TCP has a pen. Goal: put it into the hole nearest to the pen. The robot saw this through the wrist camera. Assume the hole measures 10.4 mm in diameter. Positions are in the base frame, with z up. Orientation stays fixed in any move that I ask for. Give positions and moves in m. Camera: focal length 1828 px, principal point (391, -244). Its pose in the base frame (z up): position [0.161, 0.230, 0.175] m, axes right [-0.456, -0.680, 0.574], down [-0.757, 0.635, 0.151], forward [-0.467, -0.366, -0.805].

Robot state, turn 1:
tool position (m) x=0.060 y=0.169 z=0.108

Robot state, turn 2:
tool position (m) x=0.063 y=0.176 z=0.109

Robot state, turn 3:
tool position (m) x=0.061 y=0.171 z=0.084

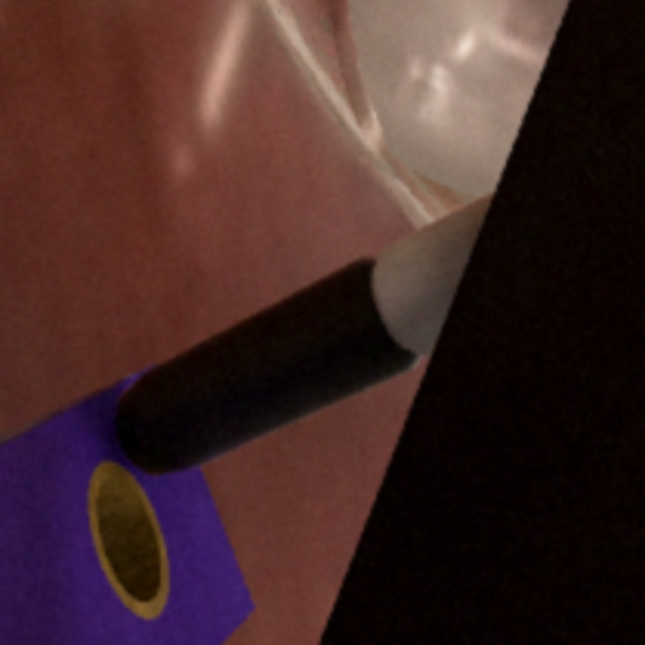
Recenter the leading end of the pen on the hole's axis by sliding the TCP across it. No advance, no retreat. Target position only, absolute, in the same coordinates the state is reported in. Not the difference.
x=0.059 y=0.176 z=0.091
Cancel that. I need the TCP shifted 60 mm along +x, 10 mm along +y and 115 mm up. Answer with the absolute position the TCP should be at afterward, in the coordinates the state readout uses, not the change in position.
x=0.121 y=0.181 z=0.199
